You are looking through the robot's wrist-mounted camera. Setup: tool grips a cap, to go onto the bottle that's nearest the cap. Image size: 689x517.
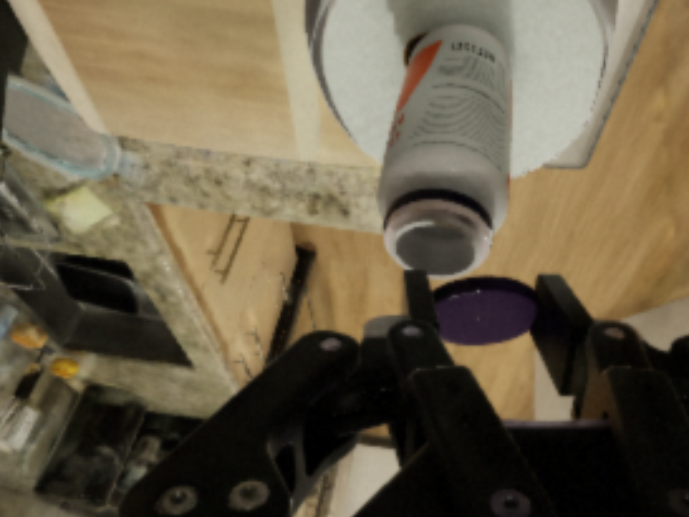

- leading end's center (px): [479, 307]
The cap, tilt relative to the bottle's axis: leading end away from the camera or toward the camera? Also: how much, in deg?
toward, 3.9°
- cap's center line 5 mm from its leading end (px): [480, 321]
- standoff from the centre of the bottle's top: 22 mm
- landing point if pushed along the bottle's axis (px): [483, 253]
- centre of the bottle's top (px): [435, 252]
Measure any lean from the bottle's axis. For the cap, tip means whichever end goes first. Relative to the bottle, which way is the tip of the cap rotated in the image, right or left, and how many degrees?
Left, 8.1 degrees
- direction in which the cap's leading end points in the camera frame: [-0.02, -0.88, 0.48]
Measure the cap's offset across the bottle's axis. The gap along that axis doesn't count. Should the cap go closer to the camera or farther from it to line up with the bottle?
Farther
